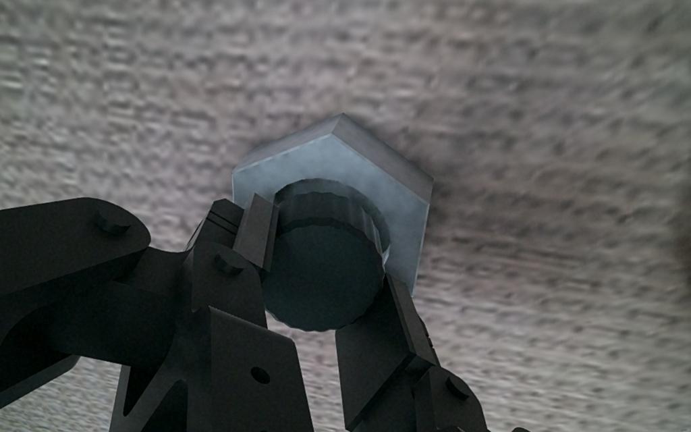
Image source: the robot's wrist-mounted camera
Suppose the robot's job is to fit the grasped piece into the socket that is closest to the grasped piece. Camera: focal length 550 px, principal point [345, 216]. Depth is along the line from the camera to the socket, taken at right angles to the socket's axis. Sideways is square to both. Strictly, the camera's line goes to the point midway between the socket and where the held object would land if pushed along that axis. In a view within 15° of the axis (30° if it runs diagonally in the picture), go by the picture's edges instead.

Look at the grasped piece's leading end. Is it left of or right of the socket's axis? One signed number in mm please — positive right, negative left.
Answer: -0.3
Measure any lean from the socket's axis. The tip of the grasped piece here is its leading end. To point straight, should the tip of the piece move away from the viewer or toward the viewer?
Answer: toward
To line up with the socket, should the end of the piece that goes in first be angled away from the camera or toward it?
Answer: toward
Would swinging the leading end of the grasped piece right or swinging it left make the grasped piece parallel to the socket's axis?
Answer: right
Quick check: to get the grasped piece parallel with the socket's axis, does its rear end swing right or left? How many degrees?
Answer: left, 11 deg
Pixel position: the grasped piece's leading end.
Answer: [318, 248]
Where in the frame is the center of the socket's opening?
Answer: [324, 237]
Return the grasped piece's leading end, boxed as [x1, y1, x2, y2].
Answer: [255, 191, 380, 301]
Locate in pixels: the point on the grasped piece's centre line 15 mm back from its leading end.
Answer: [317, 280]
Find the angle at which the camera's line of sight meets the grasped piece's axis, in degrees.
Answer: 28 deg
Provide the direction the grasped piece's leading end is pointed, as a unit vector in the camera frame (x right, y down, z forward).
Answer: [-0.04, -0.42, 0.91]
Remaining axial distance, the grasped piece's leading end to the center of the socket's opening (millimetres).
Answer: 6.3 mm
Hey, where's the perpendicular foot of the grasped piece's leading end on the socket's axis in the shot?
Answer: [318, 250]
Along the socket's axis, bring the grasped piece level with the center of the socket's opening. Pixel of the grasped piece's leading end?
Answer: [324, 235]
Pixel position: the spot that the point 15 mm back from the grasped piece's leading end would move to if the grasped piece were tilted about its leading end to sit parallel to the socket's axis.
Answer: [302, 285]
